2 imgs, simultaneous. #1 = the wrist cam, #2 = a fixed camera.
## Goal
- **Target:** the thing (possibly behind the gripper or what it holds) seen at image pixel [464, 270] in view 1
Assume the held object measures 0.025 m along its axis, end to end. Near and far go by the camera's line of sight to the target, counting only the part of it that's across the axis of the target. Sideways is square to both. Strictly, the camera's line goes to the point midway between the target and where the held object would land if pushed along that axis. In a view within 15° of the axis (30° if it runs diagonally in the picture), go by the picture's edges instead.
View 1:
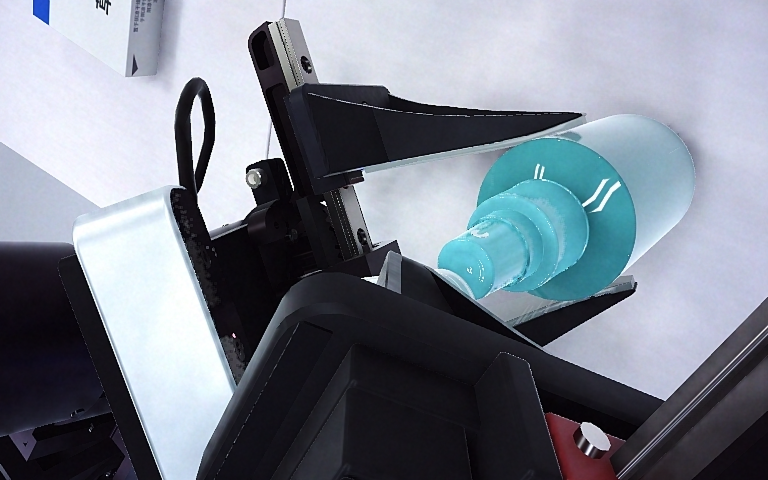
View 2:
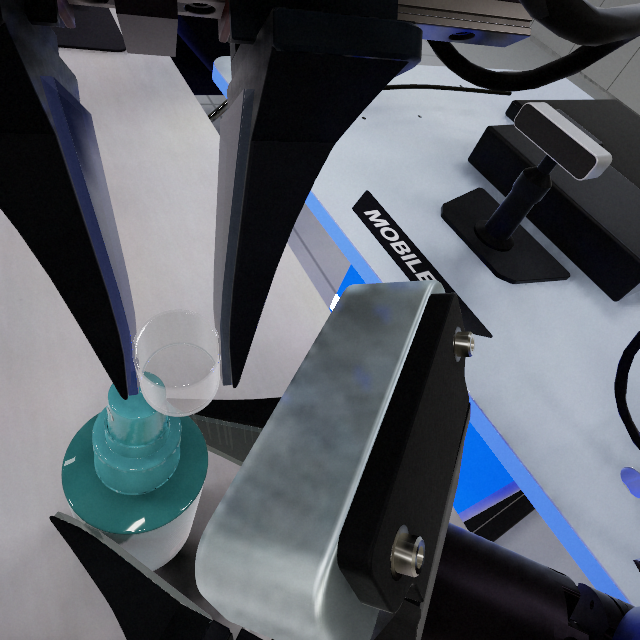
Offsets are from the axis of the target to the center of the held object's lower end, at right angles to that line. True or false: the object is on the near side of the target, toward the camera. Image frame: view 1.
False
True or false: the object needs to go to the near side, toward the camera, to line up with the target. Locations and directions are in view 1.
True
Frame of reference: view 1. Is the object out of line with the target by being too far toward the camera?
No
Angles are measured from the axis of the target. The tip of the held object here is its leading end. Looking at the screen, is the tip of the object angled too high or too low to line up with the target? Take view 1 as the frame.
Too low
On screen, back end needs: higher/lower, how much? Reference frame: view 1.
Lower, 15°
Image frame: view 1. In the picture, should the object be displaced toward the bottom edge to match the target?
No
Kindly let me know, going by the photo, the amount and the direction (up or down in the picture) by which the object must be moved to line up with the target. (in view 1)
Up, 5.6 mm
